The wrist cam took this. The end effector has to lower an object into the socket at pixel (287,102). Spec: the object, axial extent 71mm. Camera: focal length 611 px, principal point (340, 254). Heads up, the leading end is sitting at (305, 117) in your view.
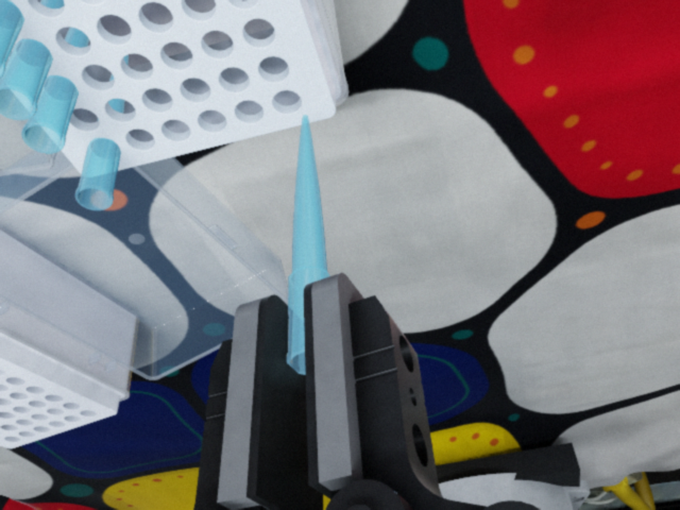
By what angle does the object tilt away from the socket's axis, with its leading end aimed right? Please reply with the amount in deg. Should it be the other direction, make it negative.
+1
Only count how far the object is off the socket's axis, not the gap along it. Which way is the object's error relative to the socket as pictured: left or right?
Right
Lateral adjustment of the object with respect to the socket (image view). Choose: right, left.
Left
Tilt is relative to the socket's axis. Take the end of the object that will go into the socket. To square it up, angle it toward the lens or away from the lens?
Toward the lens
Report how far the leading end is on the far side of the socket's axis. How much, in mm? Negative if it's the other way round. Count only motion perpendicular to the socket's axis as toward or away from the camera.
-2
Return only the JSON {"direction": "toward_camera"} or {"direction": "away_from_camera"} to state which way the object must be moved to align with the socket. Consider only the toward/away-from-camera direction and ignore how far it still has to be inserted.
{"direction": "away_from_camera"}
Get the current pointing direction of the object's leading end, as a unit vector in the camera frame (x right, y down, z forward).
[-0.05, -0.77, 0.64]
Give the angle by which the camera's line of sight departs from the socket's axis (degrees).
38°
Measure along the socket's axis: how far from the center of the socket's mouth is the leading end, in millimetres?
9 mm
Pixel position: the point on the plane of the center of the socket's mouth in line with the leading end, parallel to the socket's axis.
(304, 96)
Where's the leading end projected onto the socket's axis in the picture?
(287, 124)
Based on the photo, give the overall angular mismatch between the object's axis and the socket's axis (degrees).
2°
